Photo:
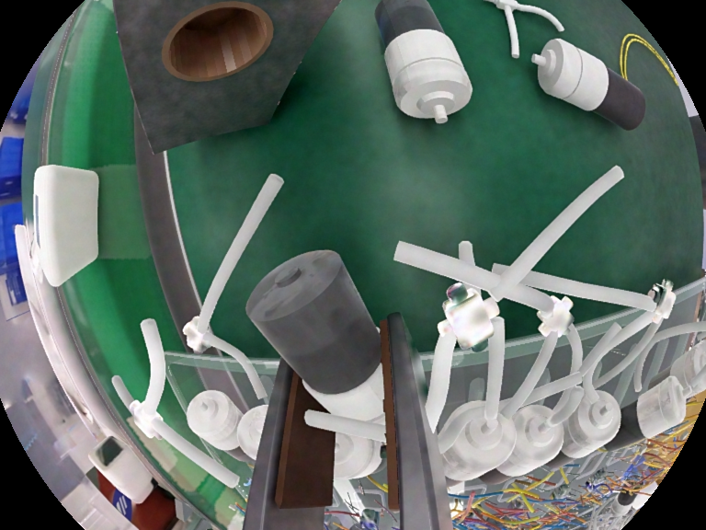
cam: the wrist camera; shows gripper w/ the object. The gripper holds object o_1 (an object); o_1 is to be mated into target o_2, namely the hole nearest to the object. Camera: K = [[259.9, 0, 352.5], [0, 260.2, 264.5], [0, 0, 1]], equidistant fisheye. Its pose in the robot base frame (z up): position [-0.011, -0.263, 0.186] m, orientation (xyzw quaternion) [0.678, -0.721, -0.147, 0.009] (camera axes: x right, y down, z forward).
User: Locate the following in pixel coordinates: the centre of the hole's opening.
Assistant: (218, 45)
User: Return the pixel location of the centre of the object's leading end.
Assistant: (286, 273)
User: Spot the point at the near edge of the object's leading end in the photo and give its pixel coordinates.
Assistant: (297, 293)
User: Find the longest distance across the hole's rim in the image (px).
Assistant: 102
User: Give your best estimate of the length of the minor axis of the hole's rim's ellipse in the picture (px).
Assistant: 64
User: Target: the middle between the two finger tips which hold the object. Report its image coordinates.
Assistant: (355, 352)
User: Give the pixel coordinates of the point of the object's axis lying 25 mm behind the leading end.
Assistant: (335, 347)
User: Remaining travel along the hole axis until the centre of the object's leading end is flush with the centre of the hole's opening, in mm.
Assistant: 62.8 mm
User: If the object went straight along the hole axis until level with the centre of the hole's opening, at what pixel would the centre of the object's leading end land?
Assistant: (217, 51)
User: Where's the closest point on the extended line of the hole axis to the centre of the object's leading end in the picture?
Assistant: (288, 274)
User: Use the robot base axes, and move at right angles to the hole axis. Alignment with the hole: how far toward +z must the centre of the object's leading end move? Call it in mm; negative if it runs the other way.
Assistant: 1.8
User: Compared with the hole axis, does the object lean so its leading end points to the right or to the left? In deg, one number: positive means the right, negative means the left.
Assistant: -10
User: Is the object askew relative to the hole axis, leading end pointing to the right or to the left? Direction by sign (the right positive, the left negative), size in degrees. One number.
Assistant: -10
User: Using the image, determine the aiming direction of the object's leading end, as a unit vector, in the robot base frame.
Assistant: [0.91, 0.26, 0.33]
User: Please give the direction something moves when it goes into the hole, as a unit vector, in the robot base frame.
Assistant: [0.96, 0.27, 0.00]
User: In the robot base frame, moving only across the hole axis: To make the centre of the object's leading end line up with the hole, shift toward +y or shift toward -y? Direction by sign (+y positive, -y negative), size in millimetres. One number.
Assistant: -1.4
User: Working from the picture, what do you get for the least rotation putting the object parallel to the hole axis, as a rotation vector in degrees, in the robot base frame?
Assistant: [-5, 19, -1]
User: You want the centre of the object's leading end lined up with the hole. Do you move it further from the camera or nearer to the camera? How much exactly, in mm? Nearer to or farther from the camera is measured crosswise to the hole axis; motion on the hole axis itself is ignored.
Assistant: 2.3 mm nearer
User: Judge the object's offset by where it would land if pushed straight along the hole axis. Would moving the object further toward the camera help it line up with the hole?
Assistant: Yes
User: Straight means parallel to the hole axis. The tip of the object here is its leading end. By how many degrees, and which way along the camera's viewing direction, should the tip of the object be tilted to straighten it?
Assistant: 17° away from the camera
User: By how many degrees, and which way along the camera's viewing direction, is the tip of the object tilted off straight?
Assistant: 17° toward the camera
